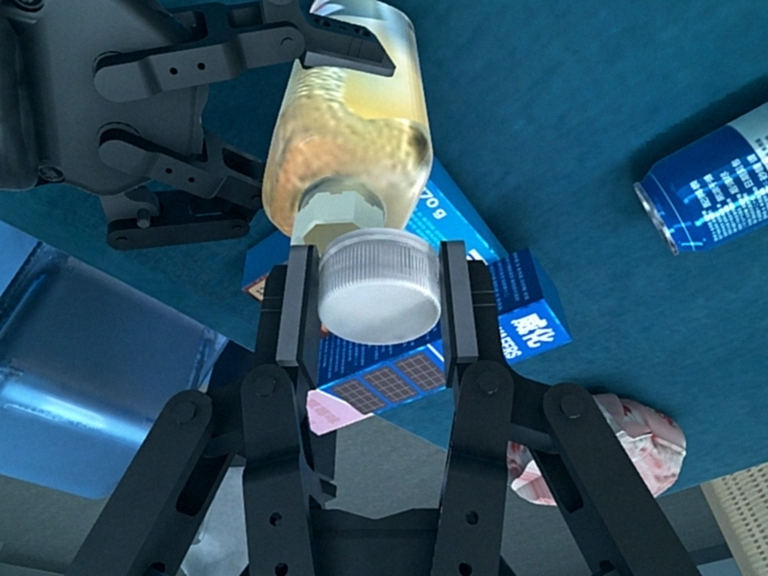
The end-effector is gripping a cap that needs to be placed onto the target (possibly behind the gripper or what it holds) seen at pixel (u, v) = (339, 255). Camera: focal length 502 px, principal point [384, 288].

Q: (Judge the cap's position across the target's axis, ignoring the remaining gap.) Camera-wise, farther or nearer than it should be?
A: Nearer
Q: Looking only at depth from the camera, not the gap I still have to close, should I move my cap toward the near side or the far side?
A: Toward the far side.
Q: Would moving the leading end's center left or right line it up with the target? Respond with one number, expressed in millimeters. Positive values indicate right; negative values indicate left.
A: -12.5
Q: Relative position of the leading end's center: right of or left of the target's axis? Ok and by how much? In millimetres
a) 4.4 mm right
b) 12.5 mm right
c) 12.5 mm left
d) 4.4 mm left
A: b
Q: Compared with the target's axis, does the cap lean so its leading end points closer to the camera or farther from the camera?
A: closer
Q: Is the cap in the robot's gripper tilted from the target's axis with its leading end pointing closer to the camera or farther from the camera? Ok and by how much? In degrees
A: 10° closer
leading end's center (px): [379, 267]
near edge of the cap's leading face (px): [382, 226]
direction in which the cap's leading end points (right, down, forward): [-0.01, -0.82, 0.58]
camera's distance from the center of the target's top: 16.1 cm
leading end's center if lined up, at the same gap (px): [338, 271]
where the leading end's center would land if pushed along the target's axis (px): [379, 251]
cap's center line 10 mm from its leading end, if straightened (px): [379, 290]
